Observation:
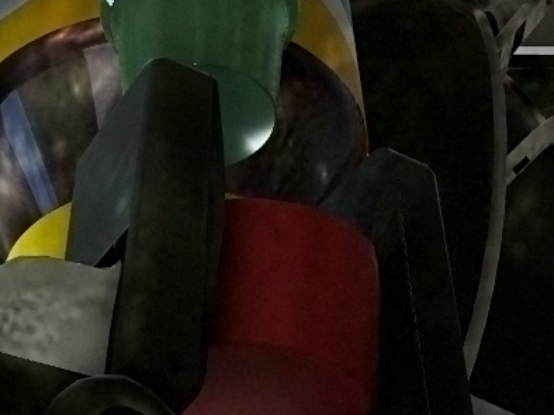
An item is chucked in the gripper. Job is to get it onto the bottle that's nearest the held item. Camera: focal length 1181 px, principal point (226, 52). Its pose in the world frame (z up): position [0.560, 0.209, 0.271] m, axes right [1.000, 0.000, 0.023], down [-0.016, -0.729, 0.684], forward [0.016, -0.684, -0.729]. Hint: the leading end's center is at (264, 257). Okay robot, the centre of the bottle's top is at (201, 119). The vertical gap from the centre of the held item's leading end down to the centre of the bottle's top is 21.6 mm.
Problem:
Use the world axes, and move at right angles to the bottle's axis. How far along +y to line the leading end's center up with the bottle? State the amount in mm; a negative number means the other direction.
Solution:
-2.4
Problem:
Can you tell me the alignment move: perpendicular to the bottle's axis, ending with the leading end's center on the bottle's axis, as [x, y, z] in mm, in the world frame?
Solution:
[-6.3, -2.4, 0.0]
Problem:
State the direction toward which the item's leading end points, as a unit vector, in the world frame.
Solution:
[0.13, 0.15, -0.98]
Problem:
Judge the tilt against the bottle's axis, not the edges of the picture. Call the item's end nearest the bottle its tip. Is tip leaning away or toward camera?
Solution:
toward
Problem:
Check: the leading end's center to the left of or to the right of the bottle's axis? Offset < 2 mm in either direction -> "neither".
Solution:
right
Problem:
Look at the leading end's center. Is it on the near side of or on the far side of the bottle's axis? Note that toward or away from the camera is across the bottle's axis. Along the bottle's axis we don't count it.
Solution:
near side
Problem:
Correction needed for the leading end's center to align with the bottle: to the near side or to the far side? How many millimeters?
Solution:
2.2 mm to the far side
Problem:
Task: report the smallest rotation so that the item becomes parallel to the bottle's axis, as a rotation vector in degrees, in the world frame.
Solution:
[-9, 8, 0]
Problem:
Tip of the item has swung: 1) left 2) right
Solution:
2
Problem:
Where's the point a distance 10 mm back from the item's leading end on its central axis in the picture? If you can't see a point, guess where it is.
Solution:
(254, 349)
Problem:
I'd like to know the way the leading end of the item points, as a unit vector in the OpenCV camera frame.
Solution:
[0.11, -0.78, 0.61]
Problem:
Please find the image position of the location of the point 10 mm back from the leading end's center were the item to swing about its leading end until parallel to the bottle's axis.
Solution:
(268, 342)
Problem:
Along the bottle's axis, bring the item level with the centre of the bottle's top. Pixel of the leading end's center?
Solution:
(255, 104)
